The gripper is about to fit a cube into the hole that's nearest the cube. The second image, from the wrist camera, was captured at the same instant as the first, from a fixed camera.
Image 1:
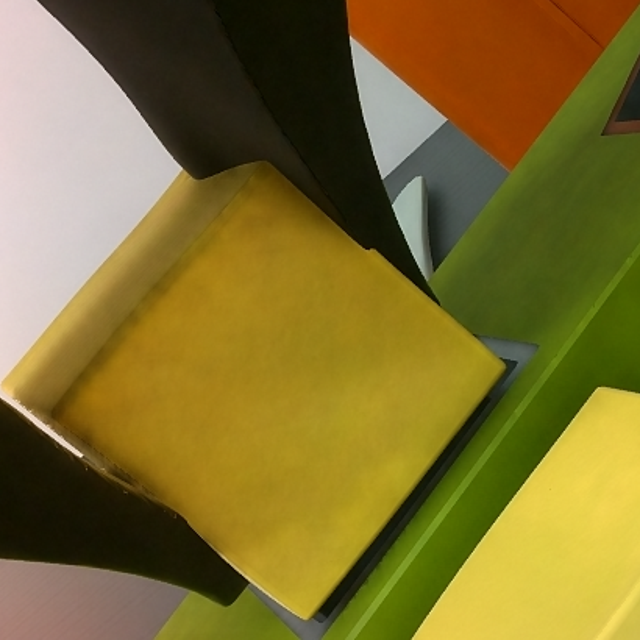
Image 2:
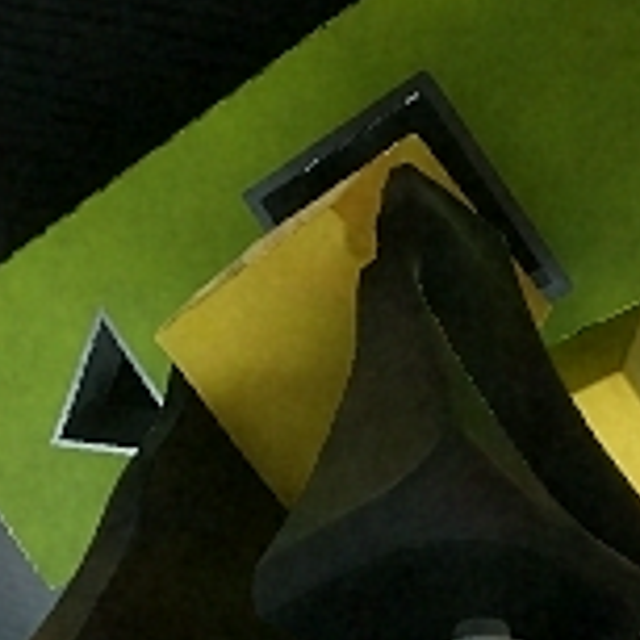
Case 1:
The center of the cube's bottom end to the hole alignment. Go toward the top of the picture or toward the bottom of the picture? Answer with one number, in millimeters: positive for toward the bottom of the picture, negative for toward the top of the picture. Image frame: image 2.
-4.3
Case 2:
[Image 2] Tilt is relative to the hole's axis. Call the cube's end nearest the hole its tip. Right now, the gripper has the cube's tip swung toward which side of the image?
Left
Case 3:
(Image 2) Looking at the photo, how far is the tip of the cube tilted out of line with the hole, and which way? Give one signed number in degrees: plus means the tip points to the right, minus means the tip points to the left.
-4°
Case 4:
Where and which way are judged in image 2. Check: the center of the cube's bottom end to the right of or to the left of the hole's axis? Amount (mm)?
Right, 1.1 mm
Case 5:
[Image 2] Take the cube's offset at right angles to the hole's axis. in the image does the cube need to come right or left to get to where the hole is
left
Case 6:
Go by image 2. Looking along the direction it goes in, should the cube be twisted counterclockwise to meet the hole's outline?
No.
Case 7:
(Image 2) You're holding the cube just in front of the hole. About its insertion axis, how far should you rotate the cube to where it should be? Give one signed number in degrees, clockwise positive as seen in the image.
+2°
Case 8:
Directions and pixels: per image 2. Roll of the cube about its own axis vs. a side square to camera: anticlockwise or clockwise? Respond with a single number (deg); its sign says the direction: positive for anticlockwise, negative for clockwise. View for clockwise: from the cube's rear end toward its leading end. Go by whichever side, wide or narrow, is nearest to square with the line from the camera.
-18
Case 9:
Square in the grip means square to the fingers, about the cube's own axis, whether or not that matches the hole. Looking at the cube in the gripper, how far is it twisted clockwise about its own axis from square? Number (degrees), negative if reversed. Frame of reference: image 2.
2
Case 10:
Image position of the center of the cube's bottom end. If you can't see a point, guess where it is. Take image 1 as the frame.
(358, 470)
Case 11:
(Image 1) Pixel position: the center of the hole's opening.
(378, 470)
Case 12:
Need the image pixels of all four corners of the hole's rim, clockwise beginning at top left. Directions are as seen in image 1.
(425, 338), (519, 362), (321, 626), (253, 564)
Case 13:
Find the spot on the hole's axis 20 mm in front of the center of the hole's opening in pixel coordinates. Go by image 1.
(244, 366)
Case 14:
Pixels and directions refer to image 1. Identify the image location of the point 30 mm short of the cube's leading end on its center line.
(158, 300)
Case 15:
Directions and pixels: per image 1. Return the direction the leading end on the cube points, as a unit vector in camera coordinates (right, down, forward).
[0.67, 0.64, 0.37]
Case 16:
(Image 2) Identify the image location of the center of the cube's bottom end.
(398, 273)
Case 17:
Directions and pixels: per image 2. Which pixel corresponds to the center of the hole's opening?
(399, 239)
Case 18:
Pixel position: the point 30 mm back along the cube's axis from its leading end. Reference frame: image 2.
(331, 362)
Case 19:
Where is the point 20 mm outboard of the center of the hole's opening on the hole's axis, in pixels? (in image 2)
(348, 285)
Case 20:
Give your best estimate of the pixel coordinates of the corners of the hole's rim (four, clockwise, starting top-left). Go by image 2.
(258, 198), (426, 87), (552, 283), (374, 376)
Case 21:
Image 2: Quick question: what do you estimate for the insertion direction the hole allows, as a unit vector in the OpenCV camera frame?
[0.37, -0.29, 0.88]
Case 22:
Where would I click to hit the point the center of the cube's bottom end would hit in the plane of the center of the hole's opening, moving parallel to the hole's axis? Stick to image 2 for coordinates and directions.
(405, 266)
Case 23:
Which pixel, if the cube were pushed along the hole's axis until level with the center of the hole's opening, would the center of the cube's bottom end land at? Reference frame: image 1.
(379, 486)
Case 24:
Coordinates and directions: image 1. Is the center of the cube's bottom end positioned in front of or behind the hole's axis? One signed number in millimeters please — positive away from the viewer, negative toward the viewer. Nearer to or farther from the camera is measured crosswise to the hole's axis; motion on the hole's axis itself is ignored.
-4.2
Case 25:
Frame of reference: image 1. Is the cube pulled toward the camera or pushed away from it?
pulled
